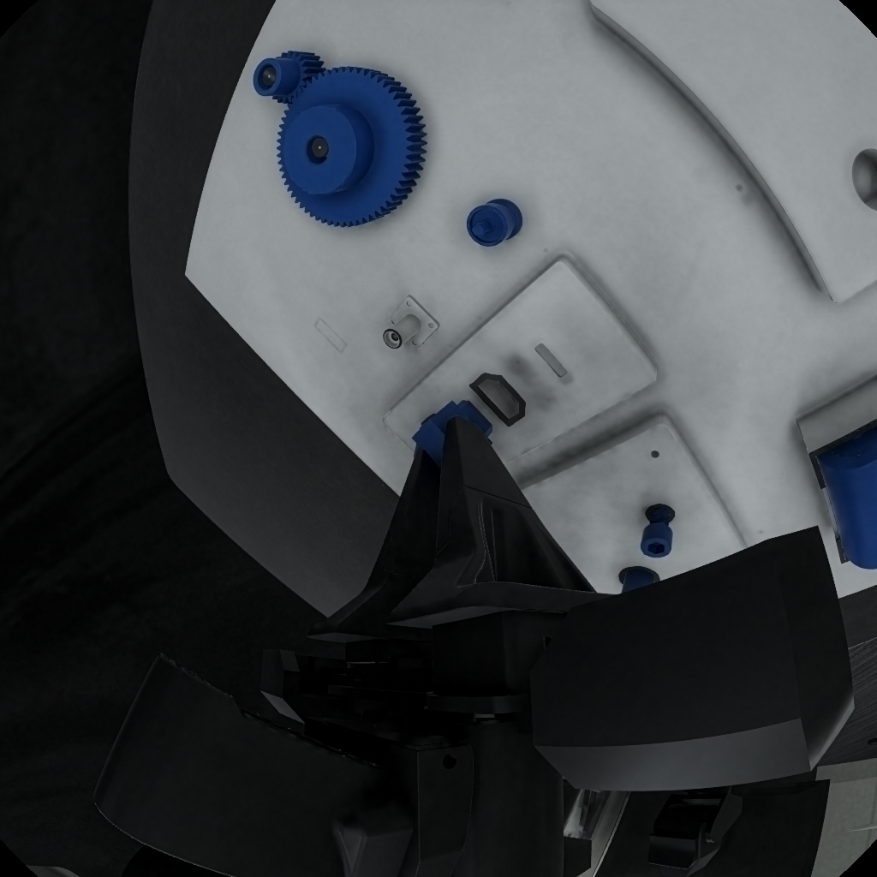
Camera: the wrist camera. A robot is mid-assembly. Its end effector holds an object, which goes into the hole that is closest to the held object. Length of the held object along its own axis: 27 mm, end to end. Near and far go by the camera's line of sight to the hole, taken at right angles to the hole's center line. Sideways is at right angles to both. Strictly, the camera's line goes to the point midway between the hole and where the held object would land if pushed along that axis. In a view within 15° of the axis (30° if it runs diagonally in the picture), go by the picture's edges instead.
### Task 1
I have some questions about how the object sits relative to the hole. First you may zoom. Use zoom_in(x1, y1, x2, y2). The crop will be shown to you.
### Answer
zoom_in(390, 330, 550, 490)
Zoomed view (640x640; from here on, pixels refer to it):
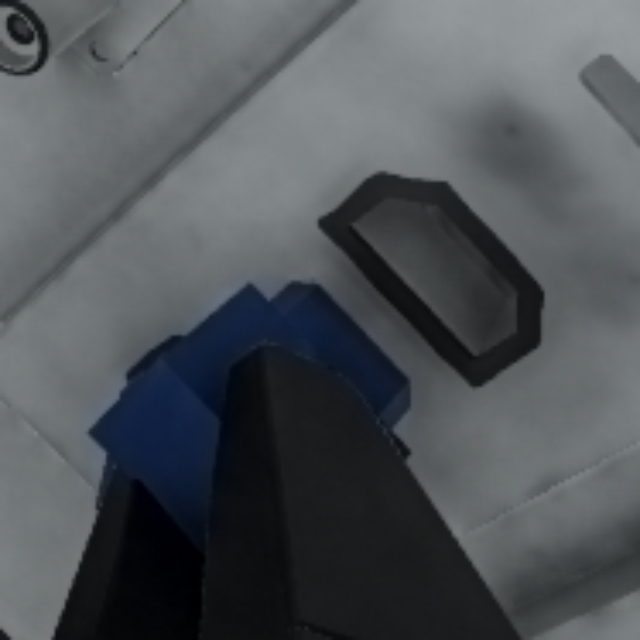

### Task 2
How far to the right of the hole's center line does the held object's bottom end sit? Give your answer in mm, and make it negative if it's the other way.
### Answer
-3.9

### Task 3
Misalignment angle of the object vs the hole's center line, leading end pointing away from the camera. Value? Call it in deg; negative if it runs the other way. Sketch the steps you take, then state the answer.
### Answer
If it were straight, the object would be seen about 43° from end-on
It's seen about 36° from end-on
Its back end leans 43 - 36 = 7° nearer to the camera, so its leading end points further from the camera
Final answer: 7

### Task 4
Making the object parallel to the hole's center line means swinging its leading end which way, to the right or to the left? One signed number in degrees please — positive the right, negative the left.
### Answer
-6

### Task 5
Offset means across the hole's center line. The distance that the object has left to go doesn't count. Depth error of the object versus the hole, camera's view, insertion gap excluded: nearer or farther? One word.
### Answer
farther
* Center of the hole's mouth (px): [443, 272]
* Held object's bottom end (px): [340, 354]
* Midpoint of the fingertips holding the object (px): [235, 418]
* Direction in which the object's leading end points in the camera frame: [0.48, -0.45, 0.75]
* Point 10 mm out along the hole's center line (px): [406, 329]
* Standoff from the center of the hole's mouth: 8.5 mm
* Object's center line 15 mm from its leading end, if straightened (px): [274, 448]
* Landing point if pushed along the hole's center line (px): [373, 307]
